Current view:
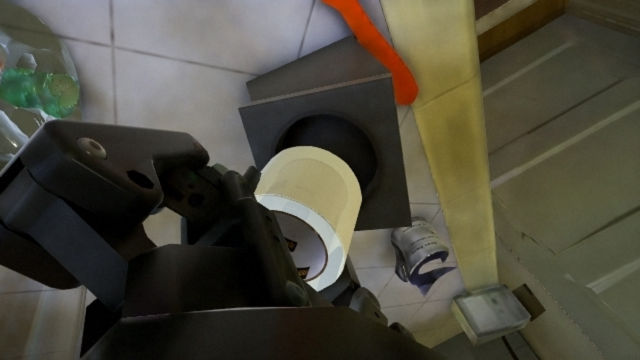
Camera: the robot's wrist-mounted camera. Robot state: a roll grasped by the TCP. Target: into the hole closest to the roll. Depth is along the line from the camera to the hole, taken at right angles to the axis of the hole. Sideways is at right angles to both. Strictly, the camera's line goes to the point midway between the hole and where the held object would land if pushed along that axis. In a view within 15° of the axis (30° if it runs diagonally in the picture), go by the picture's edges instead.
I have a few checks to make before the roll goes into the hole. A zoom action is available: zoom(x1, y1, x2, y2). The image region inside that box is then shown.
zoom(200, 30, 450, 280)
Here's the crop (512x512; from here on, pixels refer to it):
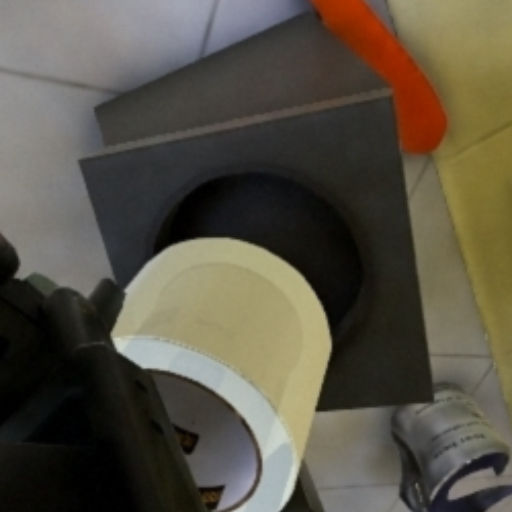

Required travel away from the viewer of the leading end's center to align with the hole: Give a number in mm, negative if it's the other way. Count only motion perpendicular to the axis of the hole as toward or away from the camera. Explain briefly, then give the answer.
Leading end at (227, 331), hole at (255, 278)
Gap along the axis ≈ 7.4 mm
Pushed straight in, it lands at (233, 320)
Its miss has a component of 47.2 px away from the viewer
Scale that way ≈ 3.17 px/mm
Offset = 47.2 / 3.17 = 14.9 mm
Answer: -14.9

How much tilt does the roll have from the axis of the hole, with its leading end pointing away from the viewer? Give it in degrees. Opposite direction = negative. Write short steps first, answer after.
If it were straight, the roll would be seen about 29° from end-on
It's seen about 37° from end-on
Its tail end leans 37 - 29 = 8° away from the viewer, so its leading end points toward the viewer
Answer: -8

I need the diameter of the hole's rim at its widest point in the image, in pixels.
214 px

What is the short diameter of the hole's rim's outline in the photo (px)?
195 px

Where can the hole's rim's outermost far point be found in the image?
(212, 359)

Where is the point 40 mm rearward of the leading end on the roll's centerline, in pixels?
(179, 424)

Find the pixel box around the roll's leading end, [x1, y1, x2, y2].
[130, 237, 330, 412]
